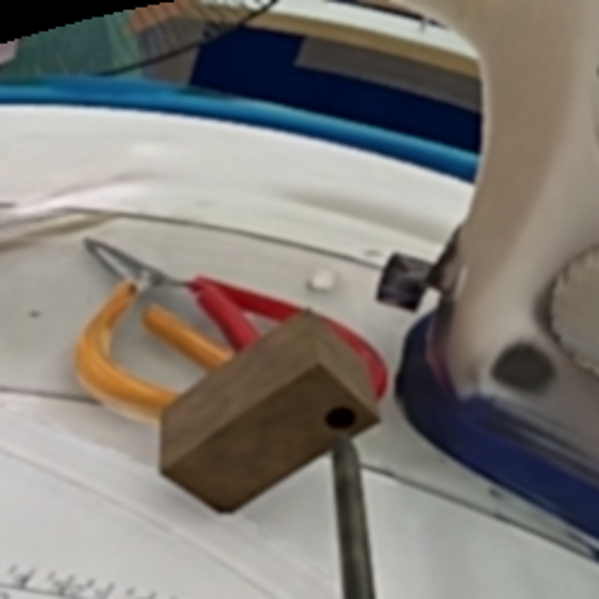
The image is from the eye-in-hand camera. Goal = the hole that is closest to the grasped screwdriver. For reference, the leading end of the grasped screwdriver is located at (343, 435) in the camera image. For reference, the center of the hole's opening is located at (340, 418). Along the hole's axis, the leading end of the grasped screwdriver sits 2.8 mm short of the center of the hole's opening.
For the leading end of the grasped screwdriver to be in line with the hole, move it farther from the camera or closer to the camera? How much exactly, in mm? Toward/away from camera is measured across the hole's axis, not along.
3.5 mm closer
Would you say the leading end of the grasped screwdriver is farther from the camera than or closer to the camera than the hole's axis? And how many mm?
3.5 mm farther
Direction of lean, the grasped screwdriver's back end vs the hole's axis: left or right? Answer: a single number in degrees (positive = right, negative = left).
-3
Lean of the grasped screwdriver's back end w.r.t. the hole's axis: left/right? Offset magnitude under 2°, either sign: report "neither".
Left
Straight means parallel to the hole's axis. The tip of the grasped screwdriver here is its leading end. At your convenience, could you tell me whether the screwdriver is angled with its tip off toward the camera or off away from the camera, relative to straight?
Away
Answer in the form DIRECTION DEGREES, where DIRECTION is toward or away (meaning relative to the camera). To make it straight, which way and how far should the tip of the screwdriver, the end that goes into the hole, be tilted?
toward 6
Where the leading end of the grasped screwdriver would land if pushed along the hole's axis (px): (342, 429)
